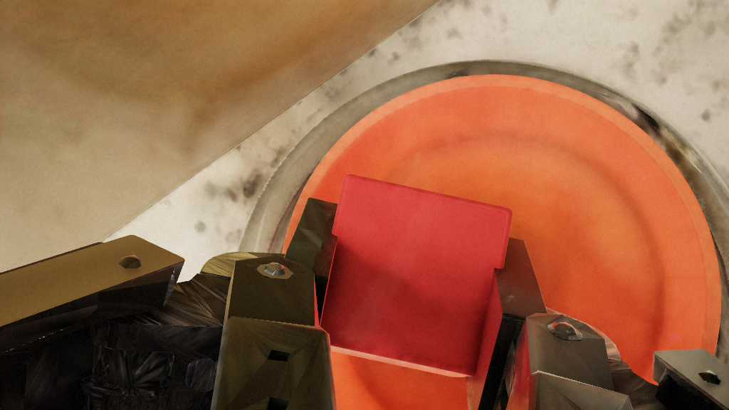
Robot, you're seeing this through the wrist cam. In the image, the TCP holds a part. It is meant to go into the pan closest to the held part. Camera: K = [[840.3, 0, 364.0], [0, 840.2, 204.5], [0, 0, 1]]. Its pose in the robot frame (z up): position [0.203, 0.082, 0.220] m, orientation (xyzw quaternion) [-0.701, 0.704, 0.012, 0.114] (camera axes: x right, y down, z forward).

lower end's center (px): (397, 290)
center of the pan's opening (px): (488, 285)
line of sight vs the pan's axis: 3.4 degrees

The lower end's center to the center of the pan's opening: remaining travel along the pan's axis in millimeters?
Can't tell exactly from nearly end-on: about 0 to 12 mm. A side view would settle it.
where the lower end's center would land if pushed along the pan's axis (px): (401, 291)
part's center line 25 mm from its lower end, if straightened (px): (377, 284)

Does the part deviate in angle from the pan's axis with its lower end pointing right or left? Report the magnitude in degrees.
left, 13.2 degrees

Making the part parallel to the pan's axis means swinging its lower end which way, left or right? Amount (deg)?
right, 13.2 degrees

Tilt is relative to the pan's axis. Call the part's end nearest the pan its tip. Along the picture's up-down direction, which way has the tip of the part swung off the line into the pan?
Downward

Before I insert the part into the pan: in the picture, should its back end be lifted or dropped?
Dropped

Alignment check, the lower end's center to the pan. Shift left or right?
right

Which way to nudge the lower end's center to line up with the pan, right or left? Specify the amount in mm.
right, 18.1 mm

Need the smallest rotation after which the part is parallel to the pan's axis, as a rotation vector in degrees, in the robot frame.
[-13, -3, 0]

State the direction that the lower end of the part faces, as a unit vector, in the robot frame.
[-0.06, 0.23, -0.97]

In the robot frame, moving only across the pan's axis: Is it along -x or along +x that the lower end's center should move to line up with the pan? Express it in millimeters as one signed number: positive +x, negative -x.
1.3
